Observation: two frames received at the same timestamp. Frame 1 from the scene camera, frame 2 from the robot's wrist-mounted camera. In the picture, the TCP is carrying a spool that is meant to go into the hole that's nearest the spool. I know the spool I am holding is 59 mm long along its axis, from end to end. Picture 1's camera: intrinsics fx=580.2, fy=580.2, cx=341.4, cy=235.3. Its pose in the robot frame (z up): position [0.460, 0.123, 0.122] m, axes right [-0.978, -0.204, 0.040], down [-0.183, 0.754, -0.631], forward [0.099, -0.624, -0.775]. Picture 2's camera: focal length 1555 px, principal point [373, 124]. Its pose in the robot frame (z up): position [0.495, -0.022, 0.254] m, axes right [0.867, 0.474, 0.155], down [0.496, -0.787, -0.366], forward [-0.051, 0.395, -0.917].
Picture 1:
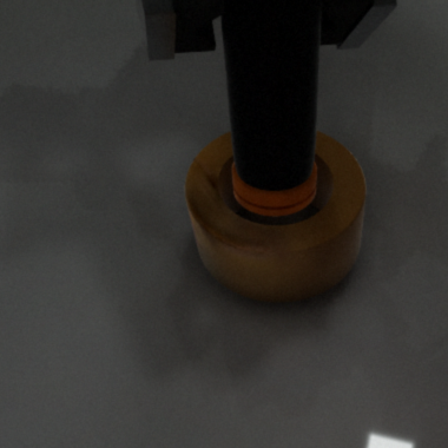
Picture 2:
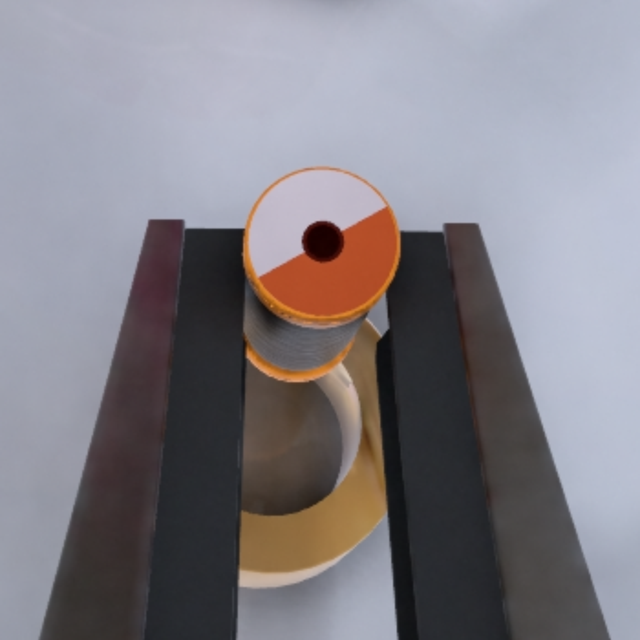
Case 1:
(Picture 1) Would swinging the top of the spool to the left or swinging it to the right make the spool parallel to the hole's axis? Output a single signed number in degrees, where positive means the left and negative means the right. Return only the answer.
2

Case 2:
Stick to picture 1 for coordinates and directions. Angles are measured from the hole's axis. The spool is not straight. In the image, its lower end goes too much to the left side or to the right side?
left

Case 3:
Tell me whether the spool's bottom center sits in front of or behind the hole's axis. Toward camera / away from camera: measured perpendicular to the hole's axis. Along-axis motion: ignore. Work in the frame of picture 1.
In front

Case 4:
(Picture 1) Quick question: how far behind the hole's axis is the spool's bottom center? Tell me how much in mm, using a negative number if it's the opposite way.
-12.6

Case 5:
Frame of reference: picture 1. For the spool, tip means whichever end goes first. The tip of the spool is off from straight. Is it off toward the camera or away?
toward
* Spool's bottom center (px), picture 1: [275, 190]
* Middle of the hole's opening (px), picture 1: [276, 181]
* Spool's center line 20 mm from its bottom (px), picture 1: [273, 109]
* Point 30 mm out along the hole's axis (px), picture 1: [269, 76]
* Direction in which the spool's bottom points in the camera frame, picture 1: [-0.06, 0.71, 0.70]
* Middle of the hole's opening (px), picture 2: [269, 418]
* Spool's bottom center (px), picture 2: [296, 322]
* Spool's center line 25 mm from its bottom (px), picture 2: [305, 293]
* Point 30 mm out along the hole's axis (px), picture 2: [291, 375]
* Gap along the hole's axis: 10.2 mm
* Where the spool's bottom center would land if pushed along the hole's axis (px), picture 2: [288, 338]
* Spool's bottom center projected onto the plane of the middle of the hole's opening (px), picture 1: [277, 220]

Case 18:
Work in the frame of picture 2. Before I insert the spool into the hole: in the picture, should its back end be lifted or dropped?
Lifted

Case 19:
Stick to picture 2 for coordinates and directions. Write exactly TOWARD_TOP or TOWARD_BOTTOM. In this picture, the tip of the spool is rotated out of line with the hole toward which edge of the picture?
TOWARD_TOP
